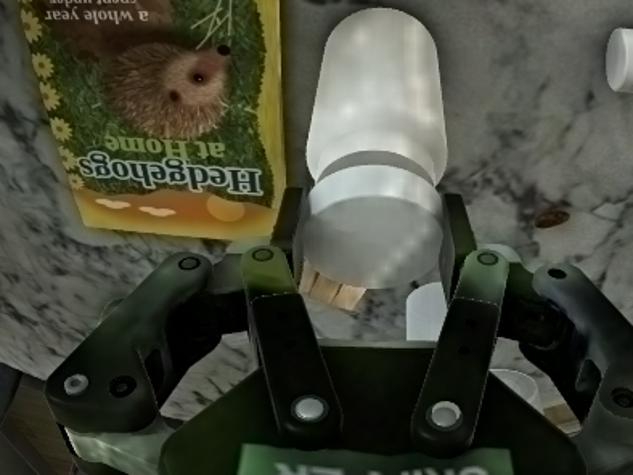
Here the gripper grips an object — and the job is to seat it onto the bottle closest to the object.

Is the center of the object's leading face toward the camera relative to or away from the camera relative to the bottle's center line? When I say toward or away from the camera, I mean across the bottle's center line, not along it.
Away
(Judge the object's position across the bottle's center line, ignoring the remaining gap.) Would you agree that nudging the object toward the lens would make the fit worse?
No
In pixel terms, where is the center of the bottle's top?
[375, 197]
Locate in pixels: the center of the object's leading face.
[373, 216]
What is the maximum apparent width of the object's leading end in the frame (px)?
141
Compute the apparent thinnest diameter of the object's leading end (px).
96
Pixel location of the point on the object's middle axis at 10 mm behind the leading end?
[373, 239]
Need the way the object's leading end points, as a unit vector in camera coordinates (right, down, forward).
[0.01, -0.67, 0.74]
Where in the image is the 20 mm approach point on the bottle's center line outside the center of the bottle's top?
[373, 240]
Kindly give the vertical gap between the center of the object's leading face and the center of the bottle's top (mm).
7
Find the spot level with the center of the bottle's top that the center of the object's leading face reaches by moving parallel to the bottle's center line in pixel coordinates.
[374, 202]
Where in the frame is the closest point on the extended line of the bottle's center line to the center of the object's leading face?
[374, 211]
